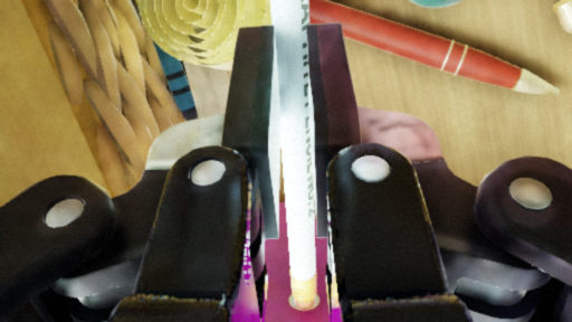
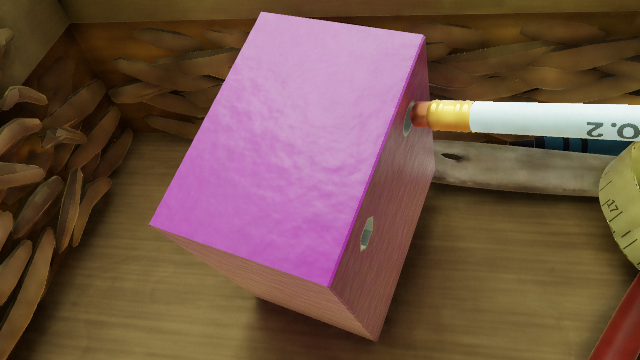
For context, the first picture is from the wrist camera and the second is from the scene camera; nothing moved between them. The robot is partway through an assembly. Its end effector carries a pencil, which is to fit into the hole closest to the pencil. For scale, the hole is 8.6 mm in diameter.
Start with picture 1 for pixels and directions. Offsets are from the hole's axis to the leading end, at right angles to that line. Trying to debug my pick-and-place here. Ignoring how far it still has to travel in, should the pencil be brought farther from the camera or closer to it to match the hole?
Farther
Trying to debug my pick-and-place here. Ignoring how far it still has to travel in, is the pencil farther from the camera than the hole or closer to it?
Closer
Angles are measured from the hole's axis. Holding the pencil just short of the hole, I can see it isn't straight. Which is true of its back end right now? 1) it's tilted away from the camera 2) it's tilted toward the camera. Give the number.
2
